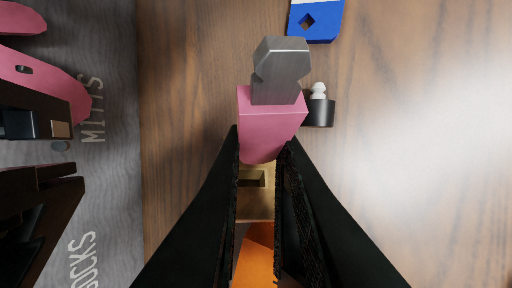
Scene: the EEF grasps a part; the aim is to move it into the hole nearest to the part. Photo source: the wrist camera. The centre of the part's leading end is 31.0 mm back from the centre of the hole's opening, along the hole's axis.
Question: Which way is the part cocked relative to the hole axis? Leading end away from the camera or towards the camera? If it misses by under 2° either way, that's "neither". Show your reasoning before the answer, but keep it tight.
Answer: If it were straight, the part would be seen about 26° from end-on
It's seen about 23° from end-on
Its tail end leans 26 - 23 = 3° towards the camera, so its leading end points away from the camera
=> Away

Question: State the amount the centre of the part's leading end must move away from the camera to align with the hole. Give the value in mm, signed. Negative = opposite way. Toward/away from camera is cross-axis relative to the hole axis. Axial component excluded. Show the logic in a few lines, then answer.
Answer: Leading end at (256, 154), hole at (249, 178)
Gap along the axis ≈ 31.0 mm
Pushed straight in, it lands at (250, 173)
Its miss has a component of 5.1 px away from the camera
Scale that way ≈ 1.39 px/mm
Offset = 5.1 / 1.39 = 3.7 mm
=> -3.7

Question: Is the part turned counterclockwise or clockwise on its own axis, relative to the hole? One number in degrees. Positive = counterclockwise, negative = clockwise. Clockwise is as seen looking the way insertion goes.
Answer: 5

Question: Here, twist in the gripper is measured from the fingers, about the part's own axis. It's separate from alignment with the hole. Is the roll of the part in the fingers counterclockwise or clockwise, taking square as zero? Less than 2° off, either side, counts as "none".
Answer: Counterclockwise

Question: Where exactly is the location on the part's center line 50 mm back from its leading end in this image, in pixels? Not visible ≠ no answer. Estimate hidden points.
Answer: (277, 78)

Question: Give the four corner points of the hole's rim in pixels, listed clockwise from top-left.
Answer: (234, 169), (264, 170), (265, 186), (234, 186)

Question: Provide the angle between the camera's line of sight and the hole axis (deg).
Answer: 17°

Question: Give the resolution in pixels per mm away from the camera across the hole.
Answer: 1.4

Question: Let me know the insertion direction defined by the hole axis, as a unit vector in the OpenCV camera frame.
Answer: [-0.12, 0.48, 0.87]

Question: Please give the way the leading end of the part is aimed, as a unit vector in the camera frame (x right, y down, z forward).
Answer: [-0.10, 0.44, 0.89]
